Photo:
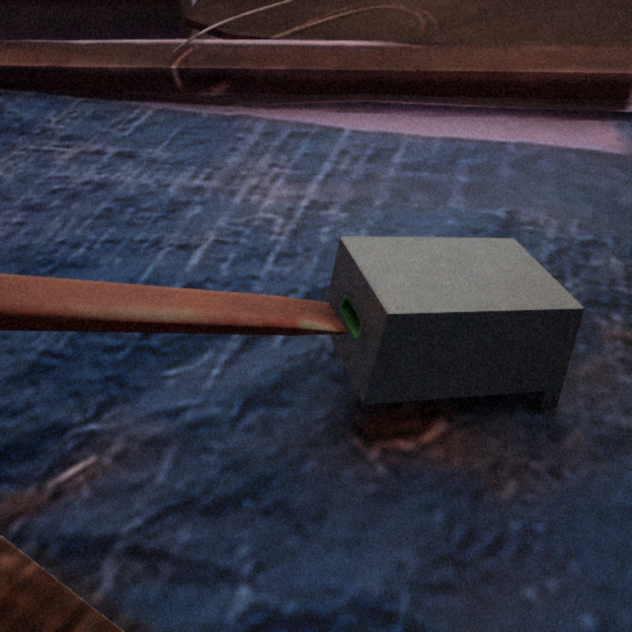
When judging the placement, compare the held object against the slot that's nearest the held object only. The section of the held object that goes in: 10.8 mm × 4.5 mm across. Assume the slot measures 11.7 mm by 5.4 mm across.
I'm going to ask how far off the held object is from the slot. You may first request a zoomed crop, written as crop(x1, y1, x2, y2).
crop(170, 190, 410, 430)
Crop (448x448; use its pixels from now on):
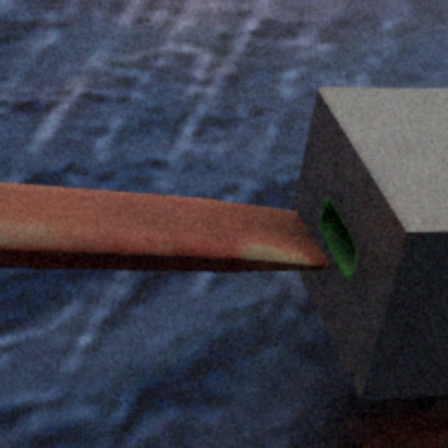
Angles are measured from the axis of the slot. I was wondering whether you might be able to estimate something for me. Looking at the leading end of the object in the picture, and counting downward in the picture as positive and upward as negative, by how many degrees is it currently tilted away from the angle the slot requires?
+4°
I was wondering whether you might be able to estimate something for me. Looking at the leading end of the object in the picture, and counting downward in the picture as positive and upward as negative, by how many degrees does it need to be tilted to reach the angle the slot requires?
-4°
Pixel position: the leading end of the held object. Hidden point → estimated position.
(312, 239)
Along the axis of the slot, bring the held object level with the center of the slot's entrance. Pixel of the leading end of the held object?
(348, 238)
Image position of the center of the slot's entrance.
(337, 238)
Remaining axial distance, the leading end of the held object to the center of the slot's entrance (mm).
5 mm
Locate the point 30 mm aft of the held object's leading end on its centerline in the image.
(96, 229)
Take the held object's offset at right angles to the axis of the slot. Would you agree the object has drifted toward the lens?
Yes
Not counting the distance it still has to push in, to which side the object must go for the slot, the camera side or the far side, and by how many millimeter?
To the far side, 4 mm.
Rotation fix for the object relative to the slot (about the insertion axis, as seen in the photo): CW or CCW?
CCW
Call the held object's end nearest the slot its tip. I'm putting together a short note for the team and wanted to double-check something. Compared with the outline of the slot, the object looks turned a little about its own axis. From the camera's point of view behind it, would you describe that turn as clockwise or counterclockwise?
Clockwise
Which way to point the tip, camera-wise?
Toward the camera.
